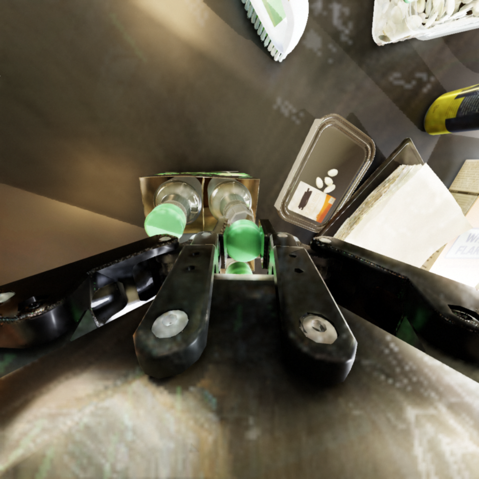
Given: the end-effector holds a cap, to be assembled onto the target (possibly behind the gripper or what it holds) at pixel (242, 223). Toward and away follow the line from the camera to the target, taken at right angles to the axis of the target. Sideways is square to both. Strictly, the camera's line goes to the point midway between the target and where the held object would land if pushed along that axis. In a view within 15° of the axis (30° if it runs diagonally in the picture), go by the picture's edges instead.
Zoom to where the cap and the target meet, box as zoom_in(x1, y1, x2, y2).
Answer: zoom_in(200, 180, 300, 280)
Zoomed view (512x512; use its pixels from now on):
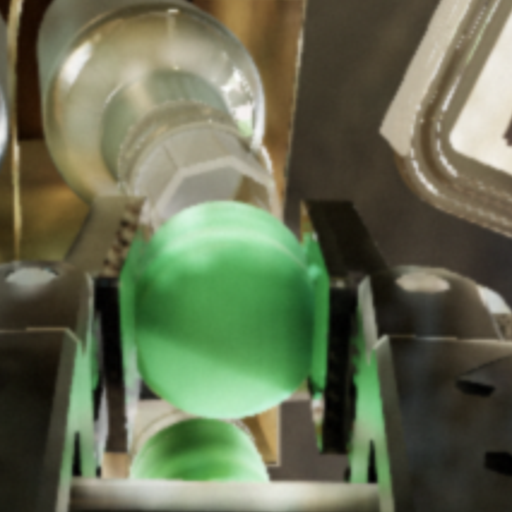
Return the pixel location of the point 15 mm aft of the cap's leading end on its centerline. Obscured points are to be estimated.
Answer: [224, 323]
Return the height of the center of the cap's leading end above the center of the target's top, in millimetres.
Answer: 5 mm
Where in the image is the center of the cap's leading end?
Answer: [223, 284]
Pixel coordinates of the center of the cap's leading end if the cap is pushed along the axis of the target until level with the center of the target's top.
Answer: [215, 270]
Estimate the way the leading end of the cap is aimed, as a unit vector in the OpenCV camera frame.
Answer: [0.01, -0.36, 0.93]
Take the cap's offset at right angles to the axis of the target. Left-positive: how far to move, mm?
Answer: -4 mm
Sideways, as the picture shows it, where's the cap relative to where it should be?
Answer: Too far left
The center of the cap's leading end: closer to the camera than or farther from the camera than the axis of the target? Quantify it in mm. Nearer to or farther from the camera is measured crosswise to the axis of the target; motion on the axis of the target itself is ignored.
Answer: farther, 7 mm
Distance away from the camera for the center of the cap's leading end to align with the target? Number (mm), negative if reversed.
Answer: -7
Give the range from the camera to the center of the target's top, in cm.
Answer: 12.7 cm
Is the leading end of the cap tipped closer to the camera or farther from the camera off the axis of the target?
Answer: farther
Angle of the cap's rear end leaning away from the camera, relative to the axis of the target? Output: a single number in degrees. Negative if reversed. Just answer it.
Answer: -9
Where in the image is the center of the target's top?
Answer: [218, 222]
